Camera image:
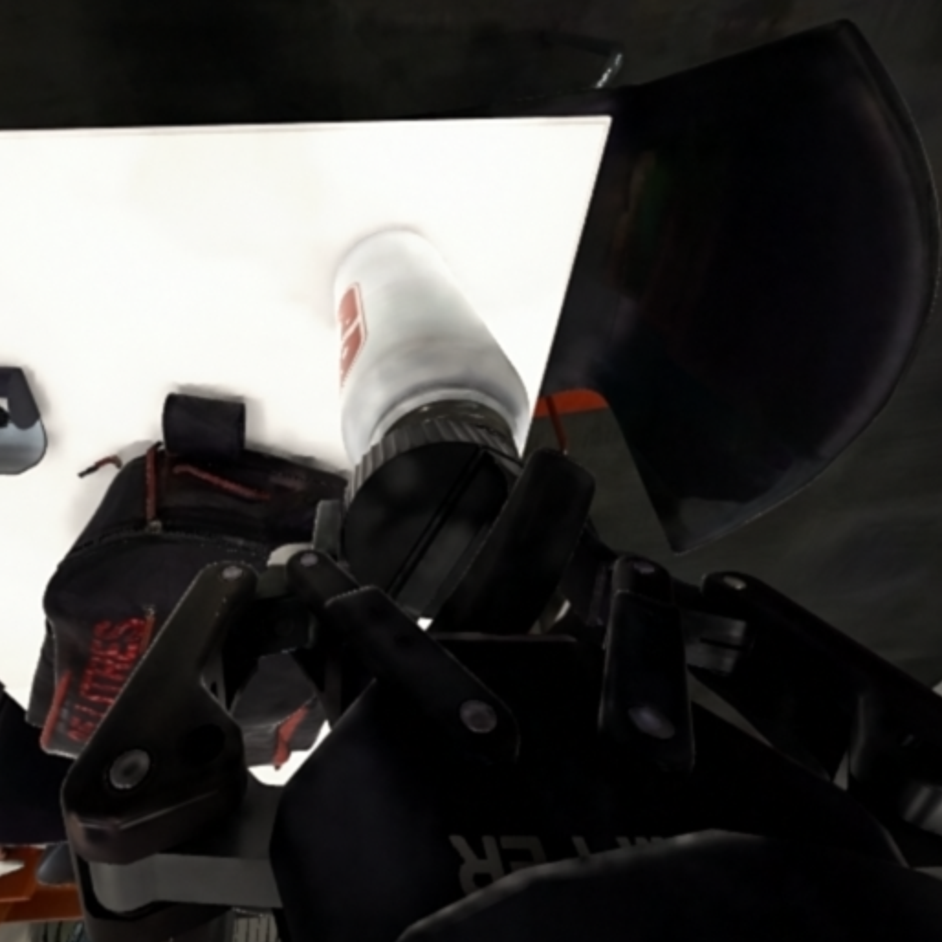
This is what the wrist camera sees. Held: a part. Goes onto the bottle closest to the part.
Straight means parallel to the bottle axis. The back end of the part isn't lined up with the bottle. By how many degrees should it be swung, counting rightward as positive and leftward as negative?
-3°

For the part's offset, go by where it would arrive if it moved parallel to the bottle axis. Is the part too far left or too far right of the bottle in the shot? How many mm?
Left, 9.0 mm

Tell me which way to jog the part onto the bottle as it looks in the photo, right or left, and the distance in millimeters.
Right, 9.0 millimeters

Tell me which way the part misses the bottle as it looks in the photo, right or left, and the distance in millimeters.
Left, 9.0 millimeters

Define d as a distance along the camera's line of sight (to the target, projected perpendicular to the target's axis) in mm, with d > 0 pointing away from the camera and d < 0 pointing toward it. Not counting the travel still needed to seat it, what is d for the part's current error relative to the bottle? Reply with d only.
-8.3

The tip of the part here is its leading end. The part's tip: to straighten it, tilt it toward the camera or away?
Toward, by 17°.
